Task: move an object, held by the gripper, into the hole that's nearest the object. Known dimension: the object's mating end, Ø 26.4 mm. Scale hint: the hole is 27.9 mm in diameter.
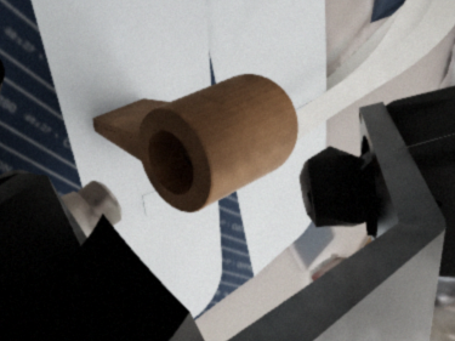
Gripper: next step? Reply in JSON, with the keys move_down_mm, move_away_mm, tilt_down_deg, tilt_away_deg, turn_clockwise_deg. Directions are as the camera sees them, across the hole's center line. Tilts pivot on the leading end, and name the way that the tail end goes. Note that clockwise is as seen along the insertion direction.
{"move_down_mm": -2.9, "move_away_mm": -17.6, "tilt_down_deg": -10, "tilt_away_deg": 1, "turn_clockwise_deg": 0}
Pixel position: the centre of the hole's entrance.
[168, 163]
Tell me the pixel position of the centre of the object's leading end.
[109, 198]
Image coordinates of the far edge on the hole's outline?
[153, 171]
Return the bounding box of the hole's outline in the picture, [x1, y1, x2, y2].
[148, 130, 193, 194]
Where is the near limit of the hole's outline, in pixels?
[188, 153]
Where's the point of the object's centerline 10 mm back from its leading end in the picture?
[91, 211]
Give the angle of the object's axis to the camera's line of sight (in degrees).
73 degrees
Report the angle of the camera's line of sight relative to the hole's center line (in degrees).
58 degrees
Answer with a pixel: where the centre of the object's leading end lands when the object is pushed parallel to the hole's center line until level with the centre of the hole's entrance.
[152, 178]
